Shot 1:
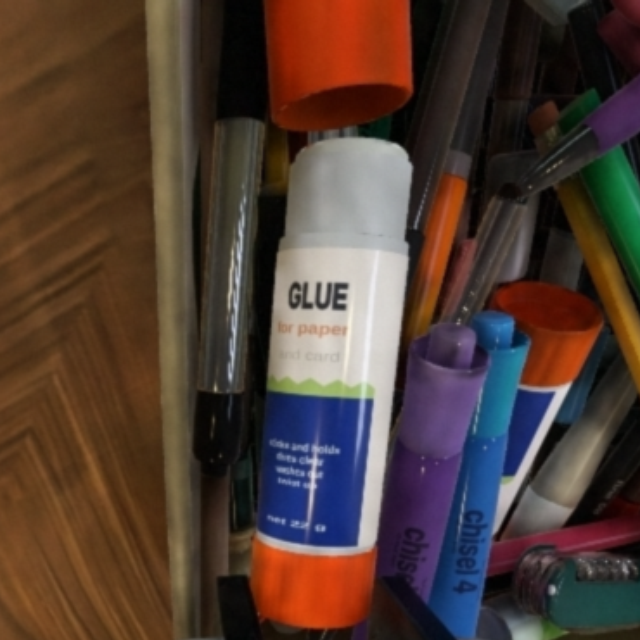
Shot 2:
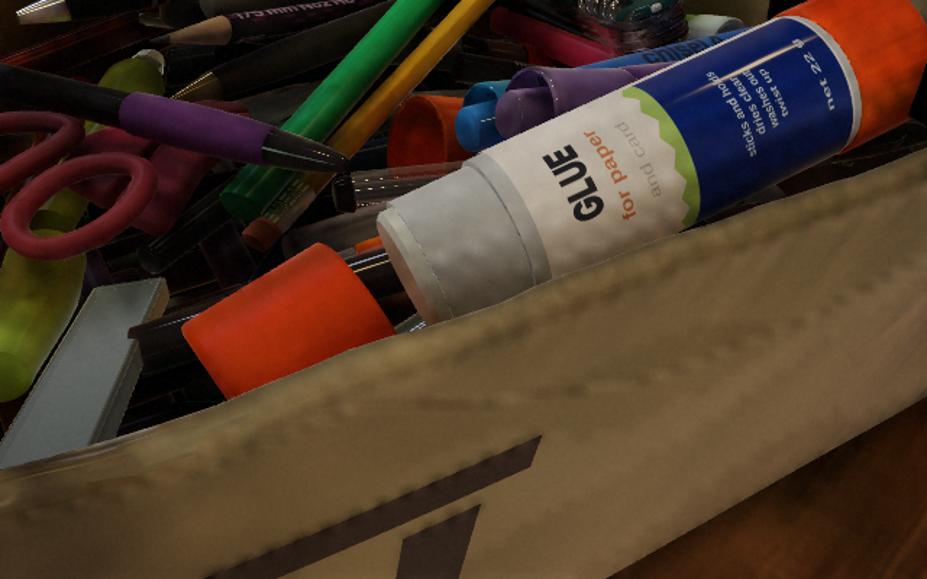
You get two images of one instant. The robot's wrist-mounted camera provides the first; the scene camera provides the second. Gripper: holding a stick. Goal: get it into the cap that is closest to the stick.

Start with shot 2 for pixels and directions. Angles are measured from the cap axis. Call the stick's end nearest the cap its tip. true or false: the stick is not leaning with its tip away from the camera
false
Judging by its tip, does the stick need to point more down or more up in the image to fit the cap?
down
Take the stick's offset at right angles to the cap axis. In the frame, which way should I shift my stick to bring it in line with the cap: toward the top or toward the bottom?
bottom
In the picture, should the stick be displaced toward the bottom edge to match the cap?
Yes
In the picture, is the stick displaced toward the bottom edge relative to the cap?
No
